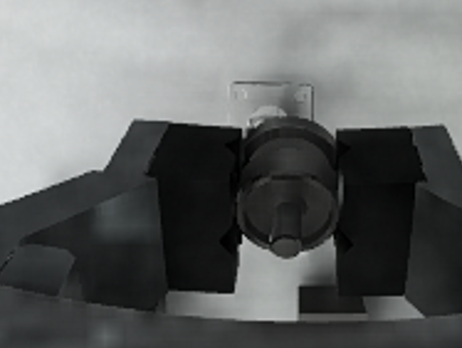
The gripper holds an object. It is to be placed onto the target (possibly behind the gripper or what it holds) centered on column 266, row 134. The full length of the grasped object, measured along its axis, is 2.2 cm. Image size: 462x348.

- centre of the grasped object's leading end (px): (289, 158)
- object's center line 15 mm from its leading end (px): (287, 214)
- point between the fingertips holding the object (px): (289, 166)
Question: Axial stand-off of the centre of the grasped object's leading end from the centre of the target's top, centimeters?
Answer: Can't tell exactly from nearly end-on: about 2 to 3.4 cm. A side view would help.
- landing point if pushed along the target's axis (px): (290, 132)
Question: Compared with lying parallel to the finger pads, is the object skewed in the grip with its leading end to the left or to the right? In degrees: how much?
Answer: 0°
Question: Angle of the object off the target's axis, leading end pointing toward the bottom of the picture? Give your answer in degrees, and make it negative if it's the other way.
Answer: -20
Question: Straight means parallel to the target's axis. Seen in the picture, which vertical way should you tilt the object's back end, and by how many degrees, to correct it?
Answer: Up, 20°
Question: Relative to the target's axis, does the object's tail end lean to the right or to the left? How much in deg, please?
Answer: left, 1°
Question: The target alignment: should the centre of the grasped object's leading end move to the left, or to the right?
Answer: left
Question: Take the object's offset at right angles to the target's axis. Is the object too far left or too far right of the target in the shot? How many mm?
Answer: Right, 4 mm
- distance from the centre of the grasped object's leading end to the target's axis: 0.5 cm
